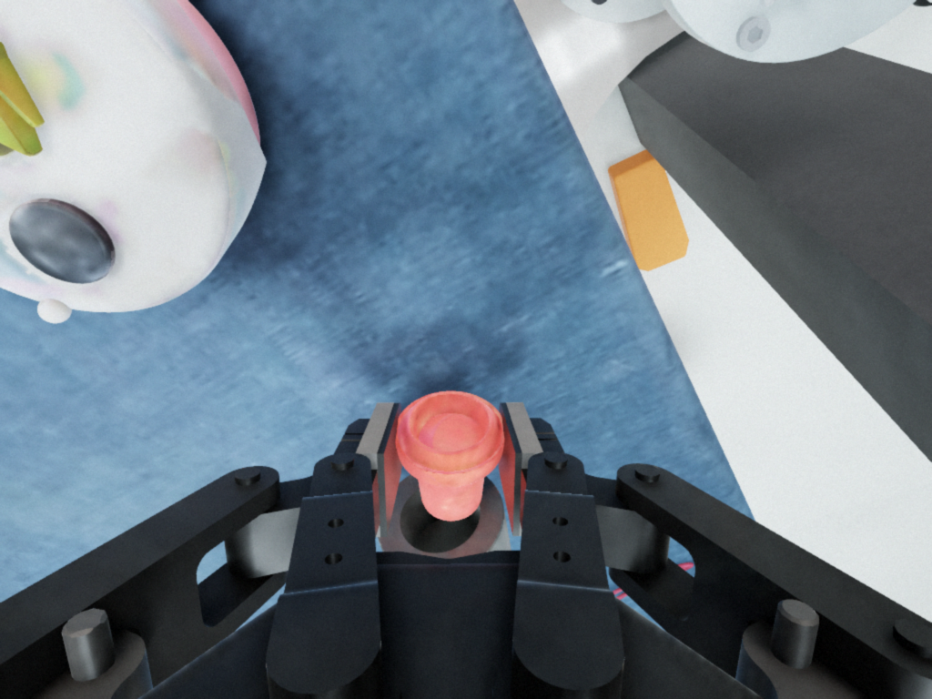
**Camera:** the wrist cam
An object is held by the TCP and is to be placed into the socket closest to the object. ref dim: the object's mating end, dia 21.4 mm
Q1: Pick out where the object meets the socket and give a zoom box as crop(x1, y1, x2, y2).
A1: crop(350, 420, 560, 630)
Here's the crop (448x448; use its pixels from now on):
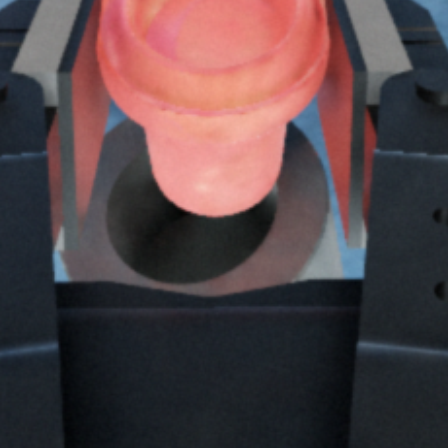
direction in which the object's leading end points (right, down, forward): [0.00, 0.78, 0.63]
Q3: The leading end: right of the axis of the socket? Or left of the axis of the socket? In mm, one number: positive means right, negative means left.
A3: 5.1
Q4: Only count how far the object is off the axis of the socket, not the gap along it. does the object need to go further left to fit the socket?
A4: yes
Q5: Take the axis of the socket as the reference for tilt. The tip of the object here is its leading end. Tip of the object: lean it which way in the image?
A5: Right
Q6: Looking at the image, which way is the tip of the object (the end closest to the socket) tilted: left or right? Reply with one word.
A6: left
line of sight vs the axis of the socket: 35°
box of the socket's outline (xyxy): [106, 130, 277, 284]
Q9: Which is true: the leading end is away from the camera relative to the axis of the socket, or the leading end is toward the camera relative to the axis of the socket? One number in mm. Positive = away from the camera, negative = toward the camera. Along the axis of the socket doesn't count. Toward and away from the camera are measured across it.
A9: 2.5
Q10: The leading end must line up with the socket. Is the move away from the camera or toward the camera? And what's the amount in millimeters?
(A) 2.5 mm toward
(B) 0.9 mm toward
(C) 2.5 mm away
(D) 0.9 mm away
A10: A
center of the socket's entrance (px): (191, 202)
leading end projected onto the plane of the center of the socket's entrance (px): (220, 178)
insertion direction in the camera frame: [0.15, 0.76, 0.63]
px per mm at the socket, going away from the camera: 5.7
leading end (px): (216, 166)
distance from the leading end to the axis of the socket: 5.7 mm
